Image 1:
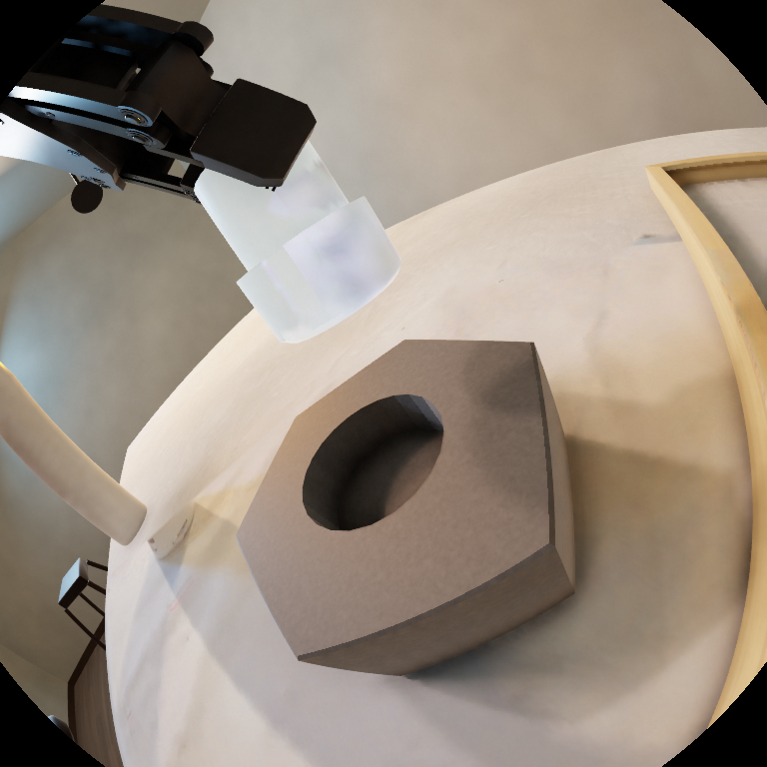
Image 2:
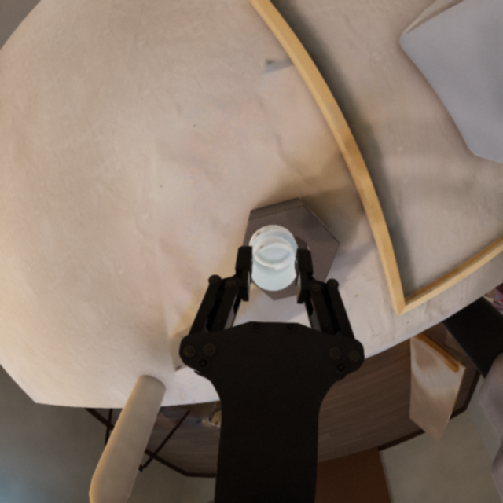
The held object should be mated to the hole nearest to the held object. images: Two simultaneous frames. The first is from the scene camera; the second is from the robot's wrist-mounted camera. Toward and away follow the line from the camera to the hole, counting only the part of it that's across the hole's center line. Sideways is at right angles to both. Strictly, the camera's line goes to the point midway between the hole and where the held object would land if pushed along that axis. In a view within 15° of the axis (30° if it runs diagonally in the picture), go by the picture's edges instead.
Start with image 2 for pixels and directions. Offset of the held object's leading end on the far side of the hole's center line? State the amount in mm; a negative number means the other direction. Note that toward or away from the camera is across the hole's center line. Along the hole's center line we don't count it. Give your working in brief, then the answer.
Image 2: leading end at (272,247), hole at (288,256)
Image 1: leading end at (341,302), hole at (365,455)
Let g be the gap along the axis, d the offset away from image 2's camera, and s the offset to the right in image 2
s ≈ -12.3 mm
In image 2 it looks -9.9 mm out along the axis: 0.41 g + 0.91 d + 0.06 s = -9.9
In image 1 it looks 32.0 mm out along the axis: 0.81 g - 0.04 d - 0.59 s = 32.0
Solving: g = 29.4 mm, d = -23.3 mm
So: -23.3

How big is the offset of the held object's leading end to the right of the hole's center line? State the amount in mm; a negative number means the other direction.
-12.3

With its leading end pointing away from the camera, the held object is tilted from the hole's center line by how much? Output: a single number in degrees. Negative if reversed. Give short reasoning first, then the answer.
Leading end at (272,247)
30 mm back along its center line: (273,261)
If it were straight, that would be at (273,263)
The difference has a component of 2.2 px nearer to the camera
At about 1.33 px/mm, that's 2.2 / 1.33 = 1.7 mm
Its rear end leans asin(1.7 / 30) = 3° that way, so its leading end points further from the camera
So: 3
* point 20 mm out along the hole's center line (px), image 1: (314,403)
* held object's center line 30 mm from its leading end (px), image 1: (276,207)
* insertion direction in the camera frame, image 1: [0.54, 0.69, 0.48]
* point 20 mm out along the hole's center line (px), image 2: (289,266)
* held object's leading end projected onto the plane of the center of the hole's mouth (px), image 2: (271,235)
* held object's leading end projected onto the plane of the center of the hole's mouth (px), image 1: (400,381)
